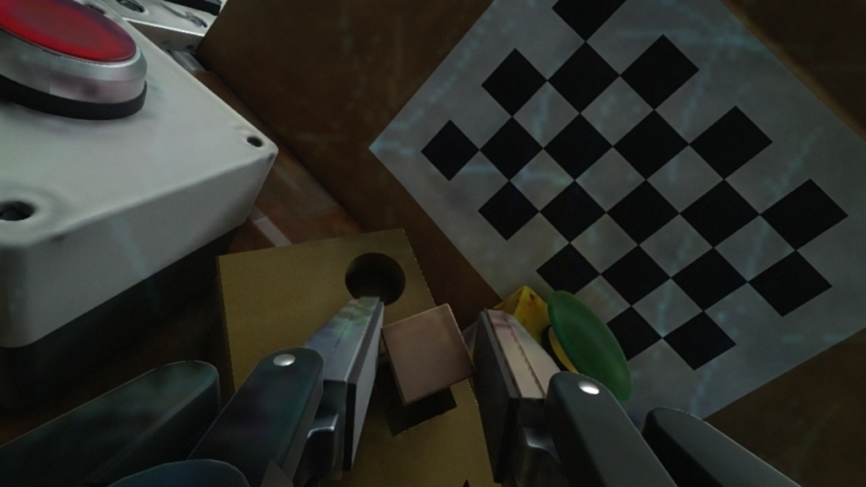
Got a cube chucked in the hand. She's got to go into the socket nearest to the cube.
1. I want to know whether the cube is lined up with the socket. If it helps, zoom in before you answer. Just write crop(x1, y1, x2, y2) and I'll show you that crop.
crop(260, 237, 510, 487)
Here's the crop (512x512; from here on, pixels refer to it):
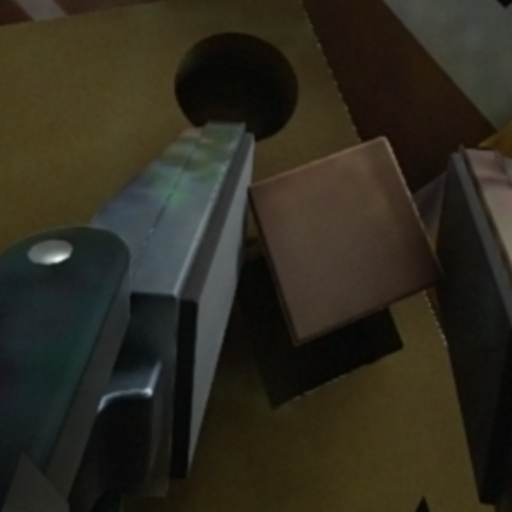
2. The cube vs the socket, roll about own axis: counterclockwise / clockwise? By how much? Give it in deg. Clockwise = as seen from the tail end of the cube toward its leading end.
0 degrees
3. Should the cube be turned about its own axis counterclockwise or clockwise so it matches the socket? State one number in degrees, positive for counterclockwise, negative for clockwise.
0
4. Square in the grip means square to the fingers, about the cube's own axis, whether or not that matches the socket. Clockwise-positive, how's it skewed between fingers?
-26°
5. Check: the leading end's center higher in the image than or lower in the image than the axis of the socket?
Higher
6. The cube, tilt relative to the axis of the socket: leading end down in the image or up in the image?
Up
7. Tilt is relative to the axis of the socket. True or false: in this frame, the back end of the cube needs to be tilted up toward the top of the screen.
True
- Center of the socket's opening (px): (314, 302)
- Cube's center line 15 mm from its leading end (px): (341, 237)
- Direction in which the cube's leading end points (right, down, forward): [-0.09, 0.45, 0.89]
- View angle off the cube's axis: 8 degrees
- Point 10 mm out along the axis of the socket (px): (334, 287)
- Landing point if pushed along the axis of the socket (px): (327, 259)
